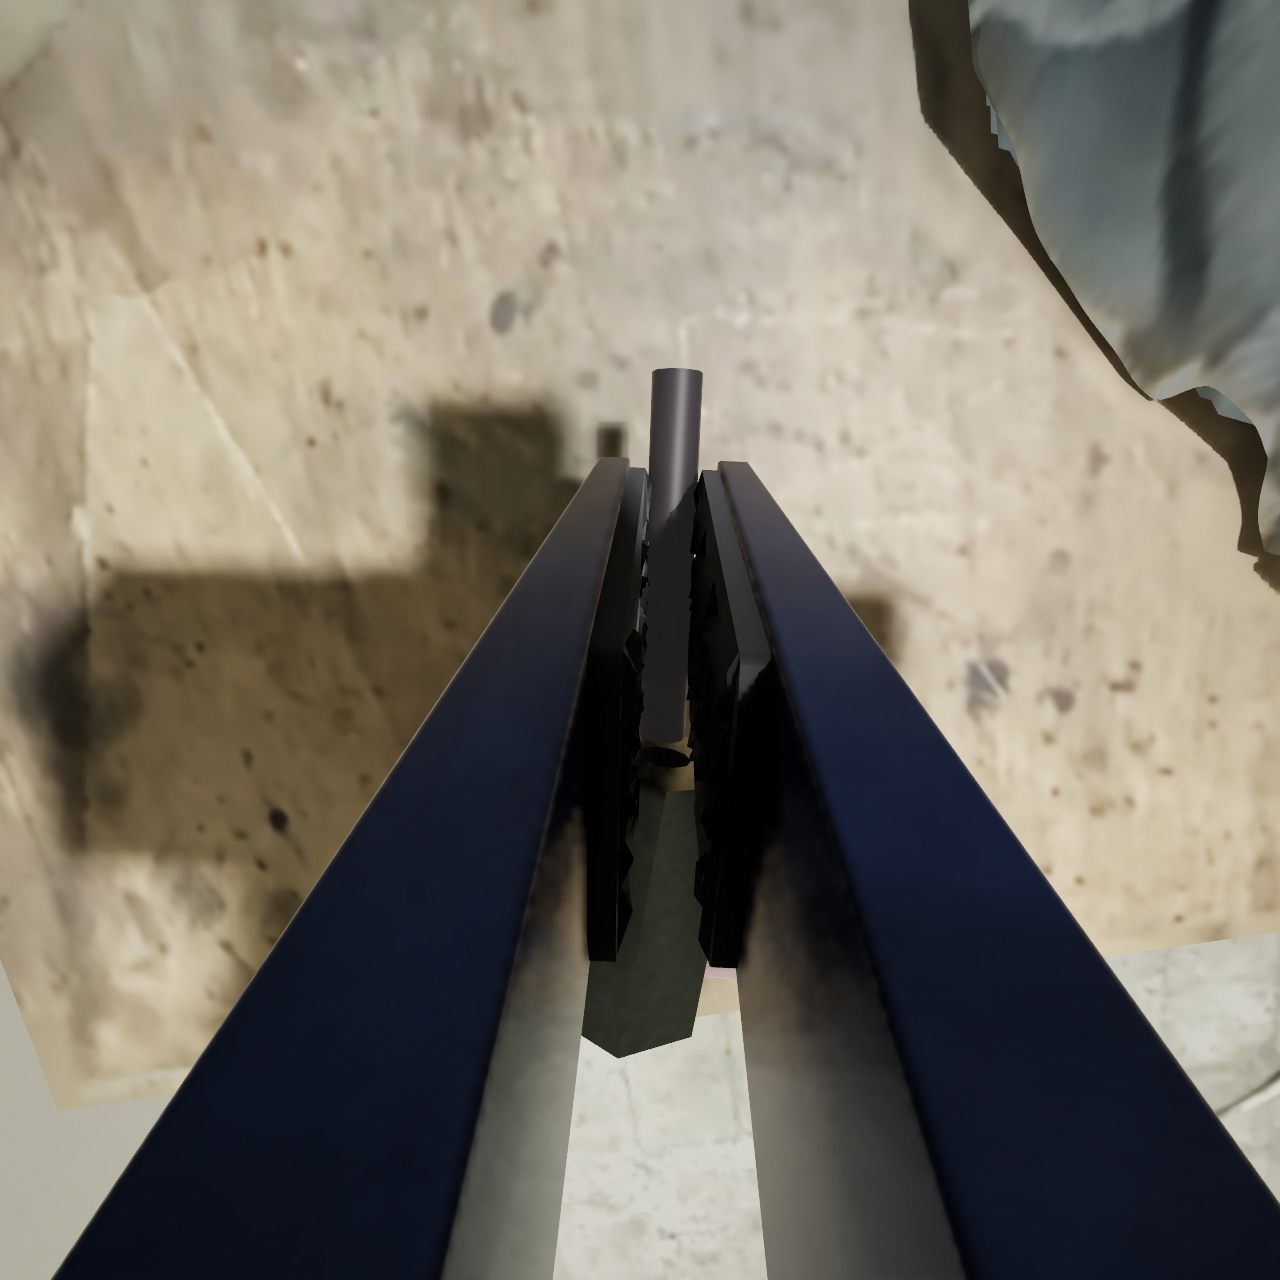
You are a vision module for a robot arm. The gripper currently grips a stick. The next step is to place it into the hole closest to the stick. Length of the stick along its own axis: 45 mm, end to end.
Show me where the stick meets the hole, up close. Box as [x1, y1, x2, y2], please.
[530, 520, 830, 820]
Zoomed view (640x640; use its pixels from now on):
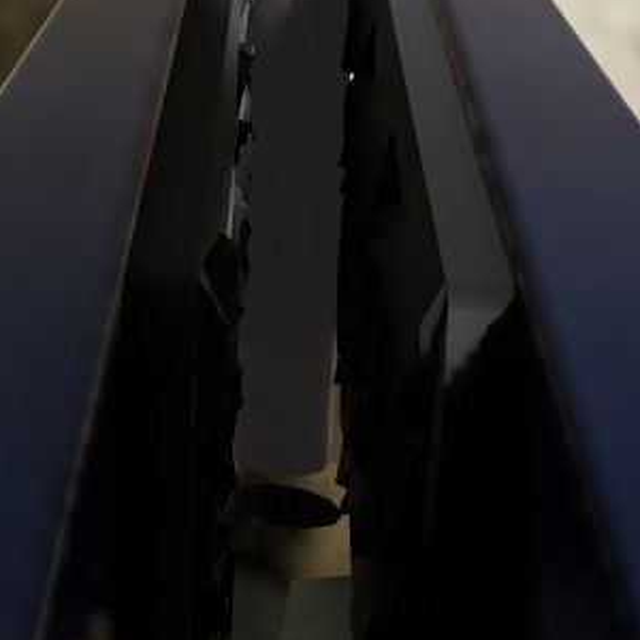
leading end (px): (281, 460)
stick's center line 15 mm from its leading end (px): (292, 219)
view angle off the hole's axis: 69.0 degrees
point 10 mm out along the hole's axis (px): (316, 342)
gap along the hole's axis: 1.1 mm
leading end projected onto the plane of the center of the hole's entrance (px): (278, 476)

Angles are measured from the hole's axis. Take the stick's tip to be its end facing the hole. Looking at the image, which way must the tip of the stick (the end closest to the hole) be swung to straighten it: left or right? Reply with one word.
left

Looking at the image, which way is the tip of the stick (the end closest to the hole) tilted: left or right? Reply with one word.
right

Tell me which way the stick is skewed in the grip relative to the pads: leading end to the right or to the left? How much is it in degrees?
0.0 degrees

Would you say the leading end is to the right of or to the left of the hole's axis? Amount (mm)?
left, 0.8 mm

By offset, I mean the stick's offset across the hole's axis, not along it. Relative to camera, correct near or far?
Near

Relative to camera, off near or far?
Far
